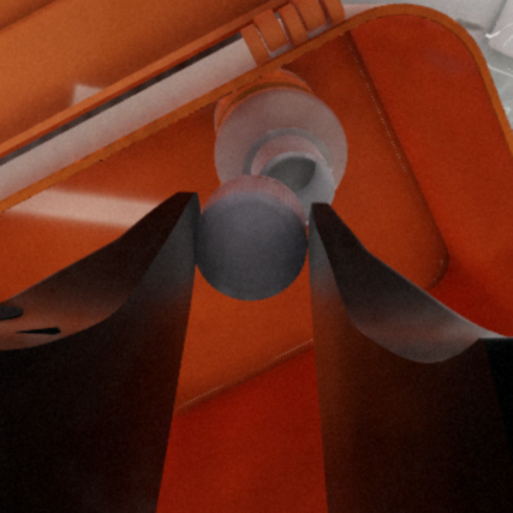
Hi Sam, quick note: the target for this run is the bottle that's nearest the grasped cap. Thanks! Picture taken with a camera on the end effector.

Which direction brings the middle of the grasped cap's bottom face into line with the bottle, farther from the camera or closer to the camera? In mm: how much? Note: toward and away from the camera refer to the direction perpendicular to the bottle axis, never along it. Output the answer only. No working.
closer, 3.0 mm
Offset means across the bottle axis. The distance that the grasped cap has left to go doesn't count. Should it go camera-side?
Yes.
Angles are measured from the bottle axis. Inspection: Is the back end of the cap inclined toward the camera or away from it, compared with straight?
The back end is inclined 8° toward the camera.
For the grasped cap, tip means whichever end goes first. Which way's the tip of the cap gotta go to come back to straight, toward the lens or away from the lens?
Toward
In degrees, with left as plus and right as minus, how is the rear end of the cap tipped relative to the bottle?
+4°
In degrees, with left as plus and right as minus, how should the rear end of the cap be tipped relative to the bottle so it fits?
-4°
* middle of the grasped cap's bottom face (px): [253, 226]
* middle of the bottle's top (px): [295, 190]
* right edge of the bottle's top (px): [334, 179]
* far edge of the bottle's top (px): [305, 226]
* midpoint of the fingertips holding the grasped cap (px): [251, 188]
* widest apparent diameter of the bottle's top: 81 px
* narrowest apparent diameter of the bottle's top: 75 px
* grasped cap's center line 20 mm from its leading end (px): [249, 247]
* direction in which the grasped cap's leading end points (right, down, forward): [-0.01, -0.19, 0.98]
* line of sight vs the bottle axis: 20°
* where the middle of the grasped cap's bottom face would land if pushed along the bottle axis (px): [251, 212]
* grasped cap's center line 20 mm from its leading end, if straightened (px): [258, 257]
